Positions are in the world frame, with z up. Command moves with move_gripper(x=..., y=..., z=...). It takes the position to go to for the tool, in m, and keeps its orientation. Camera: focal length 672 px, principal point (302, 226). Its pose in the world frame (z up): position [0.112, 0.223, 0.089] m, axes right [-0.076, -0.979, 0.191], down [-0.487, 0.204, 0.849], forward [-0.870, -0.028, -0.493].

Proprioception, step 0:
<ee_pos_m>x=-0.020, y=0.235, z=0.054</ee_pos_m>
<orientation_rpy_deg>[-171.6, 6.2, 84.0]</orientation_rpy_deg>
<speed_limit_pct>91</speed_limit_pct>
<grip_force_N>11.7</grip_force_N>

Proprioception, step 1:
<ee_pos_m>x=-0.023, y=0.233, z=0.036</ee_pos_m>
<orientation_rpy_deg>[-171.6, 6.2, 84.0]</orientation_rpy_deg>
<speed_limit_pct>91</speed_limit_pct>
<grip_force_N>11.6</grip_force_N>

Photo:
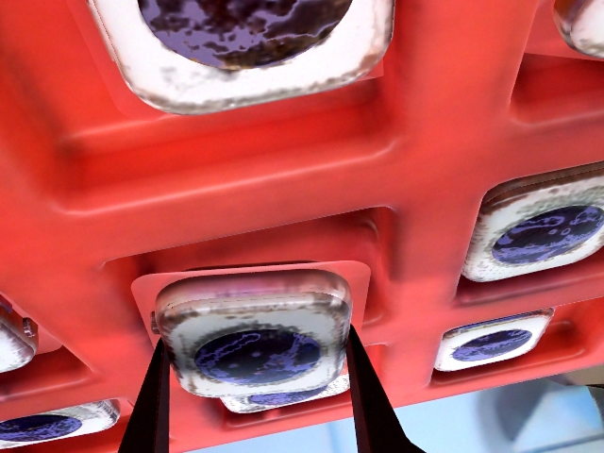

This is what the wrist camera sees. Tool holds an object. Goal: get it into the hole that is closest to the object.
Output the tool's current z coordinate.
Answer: 0.036 m
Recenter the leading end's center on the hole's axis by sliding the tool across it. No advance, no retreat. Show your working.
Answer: Now at x=-0.023, y=0.233, z=0.036
Move by x=0.000, y=-0.003, z=0.000
x: -0.023 + 0.000 = -0.023
y: 0.233 - 0.003 = 0.230
z: 0.036 + 0.000 = 0.036
=> move_gripper(x=-0.023, y=0.230, z=0.036)
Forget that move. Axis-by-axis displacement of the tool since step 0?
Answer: x=-0.003, y=-0.002, z=-0.018
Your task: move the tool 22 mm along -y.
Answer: move_gripper(x=-0.023, y=0.211, z=0.036)
